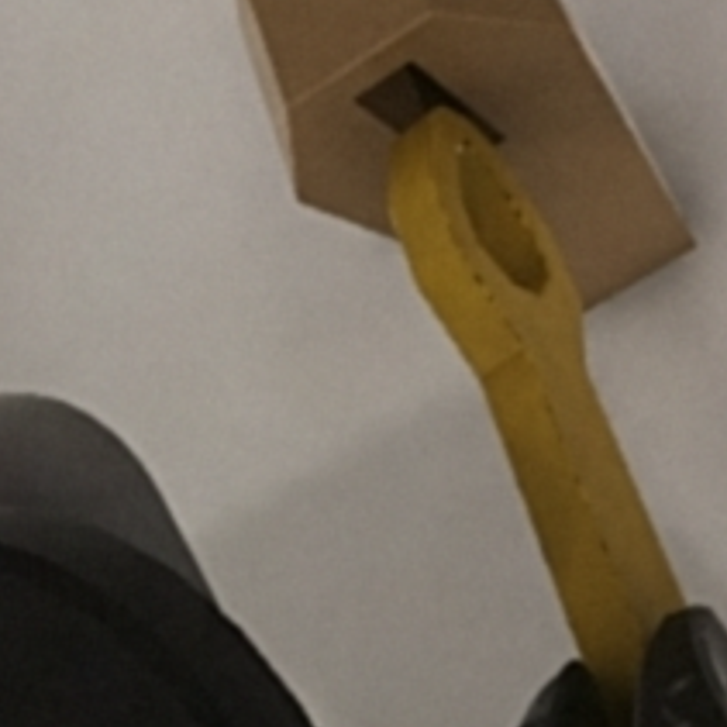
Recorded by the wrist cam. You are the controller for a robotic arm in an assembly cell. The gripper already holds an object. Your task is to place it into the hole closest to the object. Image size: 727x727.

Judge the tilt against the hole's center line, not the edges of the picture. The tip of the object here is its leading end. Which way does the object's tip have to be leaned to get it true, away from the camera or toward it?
Toward

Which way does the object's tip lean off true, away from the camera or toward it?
Away

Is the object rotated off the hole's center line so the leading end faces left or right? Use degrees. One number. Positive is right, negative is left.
+1

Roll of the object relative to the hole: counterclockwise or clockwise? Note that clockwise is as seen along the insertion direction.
counterclockwise
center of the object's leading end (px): [433, 125]
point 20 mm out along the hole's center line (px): [481, 234]
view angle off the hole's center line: 57°

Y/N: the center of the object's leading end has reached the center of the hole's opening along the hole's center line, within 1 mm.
yes
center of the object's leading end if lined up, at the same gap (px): [434, 123]
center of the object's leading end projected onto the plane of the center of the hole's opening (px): [432, 121]
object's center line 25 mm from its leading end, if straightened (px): [495, 271]
